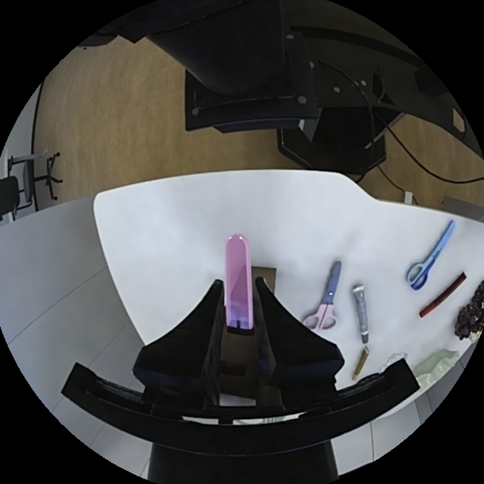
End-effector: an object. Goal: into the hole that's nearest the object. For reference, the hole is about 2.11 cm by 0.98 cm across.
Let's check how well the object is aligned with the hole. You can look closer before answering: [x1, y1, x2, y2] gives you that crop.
[150, 230, 270, 350]
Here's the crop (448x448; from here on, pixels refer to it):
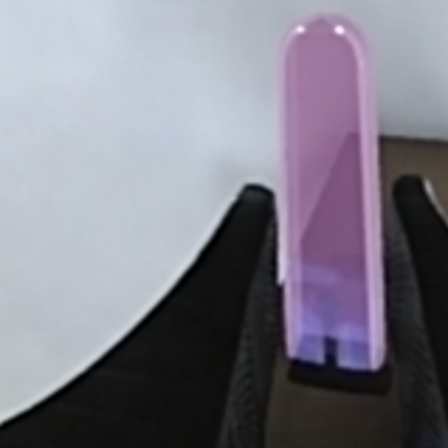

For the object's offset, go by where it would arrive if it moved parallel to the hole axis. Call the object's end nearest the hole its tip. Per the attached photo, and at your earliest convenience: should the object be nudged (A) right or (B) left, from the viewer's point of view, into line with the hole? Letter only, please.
A

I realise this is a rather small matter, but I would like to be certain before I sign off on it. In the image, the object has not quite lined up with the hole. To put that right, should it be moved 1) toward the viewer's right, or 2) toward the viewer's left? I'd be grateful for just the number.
1

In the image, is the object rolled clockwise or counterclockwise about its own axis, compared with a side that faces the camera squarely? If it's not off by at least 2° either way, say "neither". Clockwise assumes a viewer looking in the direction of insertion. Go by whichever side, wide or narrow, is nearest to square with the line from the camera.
clockwise

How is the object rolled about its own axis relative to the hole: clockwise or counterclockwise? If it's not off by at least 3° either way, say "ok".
ok

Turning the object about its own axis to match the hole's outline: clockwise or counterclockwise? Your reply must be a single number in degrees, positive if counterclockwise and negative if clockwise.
1

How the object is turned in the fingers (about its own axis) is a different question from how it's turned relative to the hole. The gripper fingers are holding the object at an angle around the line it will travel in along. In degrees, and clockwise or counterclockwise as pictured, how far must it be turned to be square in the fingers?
15 degrees, counterclockwise

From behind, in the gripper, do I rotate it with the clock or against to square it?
against

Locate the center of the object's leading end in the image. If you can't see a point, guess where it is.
x=335, y=351

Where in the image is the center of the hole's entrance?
x=340, y=373

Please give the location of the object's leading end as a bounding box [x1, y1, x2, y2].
[288, 333, 384, 369]

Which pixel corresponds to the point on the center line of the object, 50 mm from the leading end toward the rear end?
x=328, y=128

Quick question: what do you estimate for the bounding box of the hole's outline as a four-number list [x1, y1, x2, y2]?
[287, 351, 394, 395]

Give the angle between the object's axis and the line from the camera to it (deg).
44°

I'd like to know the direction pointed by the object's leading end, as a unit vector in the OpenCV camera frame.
[0.02, 0.94, 0.34]

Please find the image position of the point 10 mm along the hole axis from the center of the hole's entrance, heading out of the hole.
x=340, y=340

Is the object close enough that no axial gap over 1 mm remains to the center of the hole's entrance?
no

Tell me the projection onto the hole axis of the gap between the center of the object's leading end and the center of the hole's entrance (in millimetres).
5.0 mm

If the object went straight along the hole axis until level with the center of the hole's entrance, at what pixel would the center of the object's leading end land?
x=336, y=367

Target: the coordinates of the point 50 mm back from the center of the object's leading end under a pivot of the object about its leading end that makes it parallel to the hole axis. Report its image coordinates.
x=329, y=132
